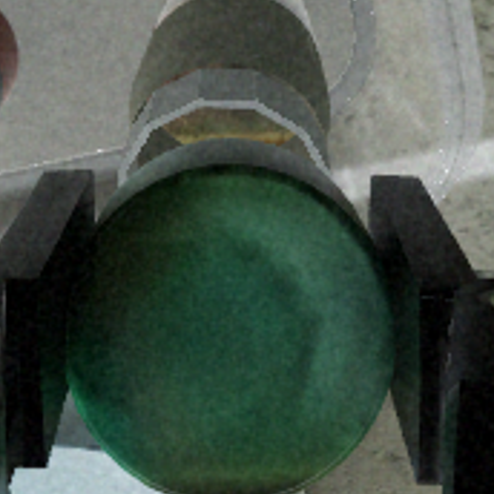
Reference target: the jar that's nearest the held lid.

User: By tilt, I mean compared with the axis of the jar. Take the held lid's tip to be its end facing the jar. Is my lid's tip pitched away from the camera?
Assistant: Yes.
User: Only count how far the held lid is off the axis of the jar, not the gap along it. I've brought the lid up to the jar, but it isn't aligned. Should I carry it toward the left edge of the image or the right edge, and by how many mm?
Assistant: The left edge, 1.1 mm
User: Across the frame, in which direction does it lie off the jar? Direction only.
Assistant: right
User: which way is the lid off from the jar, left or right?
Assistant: right
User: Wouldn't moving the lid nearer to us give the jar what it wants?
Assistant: No
